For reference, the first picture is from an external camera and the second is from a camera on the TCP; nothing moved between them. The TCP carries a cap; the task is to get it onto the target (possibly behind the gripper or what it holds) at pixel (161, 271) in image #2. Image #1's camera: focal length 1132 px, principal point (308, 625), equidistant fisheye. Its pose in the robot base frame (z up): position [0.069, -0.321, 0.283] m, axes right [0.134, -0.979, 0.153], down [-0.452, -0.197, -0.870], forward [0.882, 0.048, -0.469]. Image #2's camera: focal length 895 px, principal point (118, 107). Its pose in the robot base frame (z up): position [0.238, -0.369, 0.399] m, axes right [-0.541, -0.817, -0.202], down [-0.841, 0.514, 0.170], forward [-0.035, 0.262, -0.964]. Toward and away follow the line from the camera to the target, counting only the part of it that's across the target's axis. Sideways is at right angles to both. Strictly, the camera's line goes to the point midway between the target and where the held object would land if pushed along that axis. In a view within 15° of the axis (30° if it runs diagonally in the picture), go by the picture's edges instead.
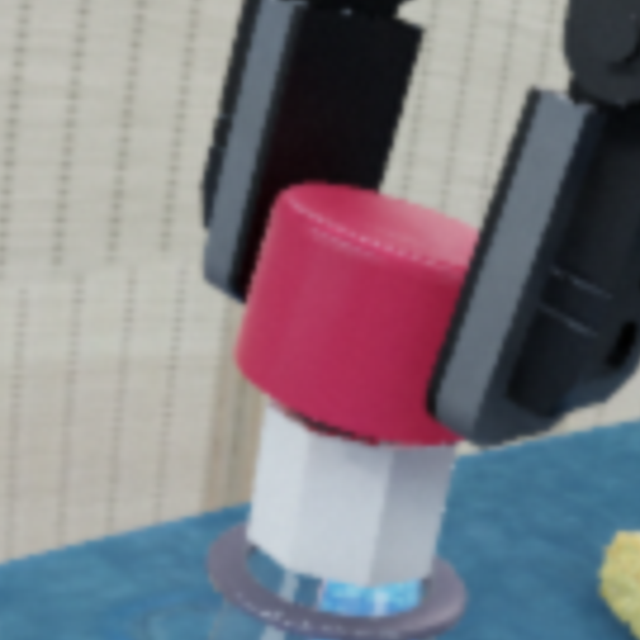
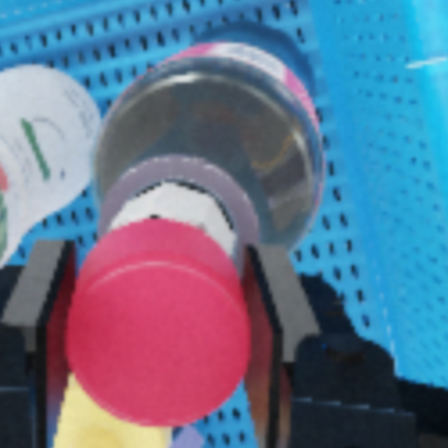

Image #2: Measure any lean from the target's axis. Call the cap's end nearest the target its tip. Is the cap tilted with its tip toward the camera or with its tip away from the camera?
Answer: It's tilted 4° with its tip away from the camera.

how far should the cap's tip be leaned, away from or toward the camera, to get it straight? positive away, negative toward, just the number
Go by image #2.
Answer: -4°

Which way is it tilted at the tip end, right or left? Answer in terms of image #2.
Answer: left

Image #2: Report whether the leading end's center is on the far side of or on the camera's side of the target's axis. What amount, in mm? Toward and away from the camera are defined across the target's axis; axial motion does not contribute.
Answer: 3 mm to the far side

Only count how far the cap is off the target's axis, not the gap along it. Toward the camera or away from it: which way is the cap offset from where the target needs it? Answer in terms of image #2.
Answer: Away
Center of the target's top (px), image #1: (367, 413)
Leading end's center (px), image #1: (356, 382)
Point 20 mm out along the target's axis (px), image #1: (396, 254)
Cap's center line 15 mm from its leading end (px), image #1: (394, 266)
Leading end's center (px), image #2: (157, 298)
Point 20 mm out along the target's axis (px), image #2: (142, 313)
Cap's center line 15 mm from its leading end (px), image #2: (157, 332)
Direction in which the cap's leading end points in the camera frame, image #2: [0.04, -0.17, 0.99]
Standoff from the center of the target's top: 4 mm
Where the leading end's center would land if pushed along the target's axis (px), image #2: (161, 289)
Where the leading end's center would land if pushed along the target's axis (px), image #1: (350, 418)
